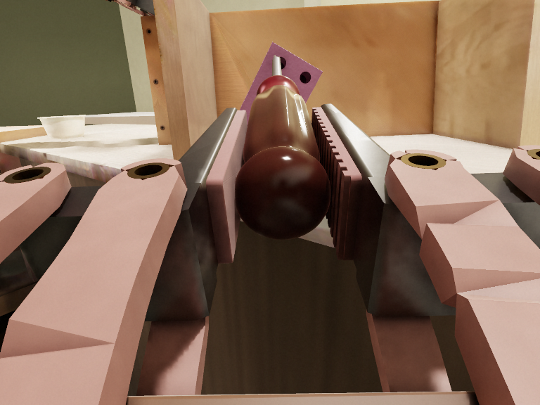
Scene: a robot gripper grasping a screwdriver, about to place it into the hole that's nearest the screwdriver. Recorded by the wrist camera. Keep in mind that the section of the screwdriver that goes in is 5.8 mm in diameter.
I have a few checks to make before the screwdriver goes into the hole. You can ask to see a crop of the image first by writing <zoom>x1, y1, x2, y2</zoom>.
<zoom>230, 20, 330, 120</zoom>
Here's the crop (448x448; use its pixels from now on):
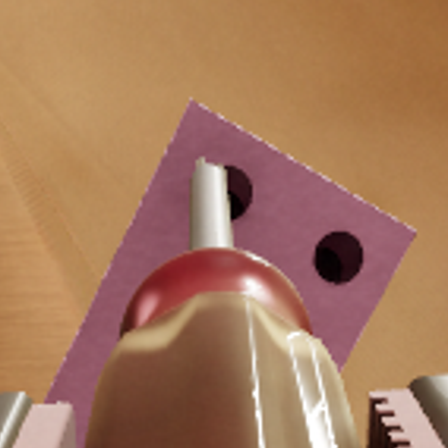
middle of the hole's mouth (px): (227, 193)
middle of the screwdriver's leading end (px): (207, 173)
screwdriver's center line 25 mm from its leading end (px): (208, 202)
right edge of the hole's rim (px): (253, 193)
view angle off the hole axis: 6°
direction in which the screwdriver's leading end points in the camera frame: [0.01, -0.56, 0.83]
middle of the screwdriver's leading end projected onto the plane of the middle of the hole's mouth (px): (206, 183)
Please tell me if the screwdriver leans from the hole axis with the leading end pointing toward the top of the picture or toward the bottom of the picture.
up
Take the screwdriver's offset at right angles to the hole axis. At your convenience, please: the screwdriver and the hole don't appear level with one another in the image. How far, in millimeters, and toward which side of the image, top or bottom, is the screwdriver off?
Toward the top, 1.5 mm
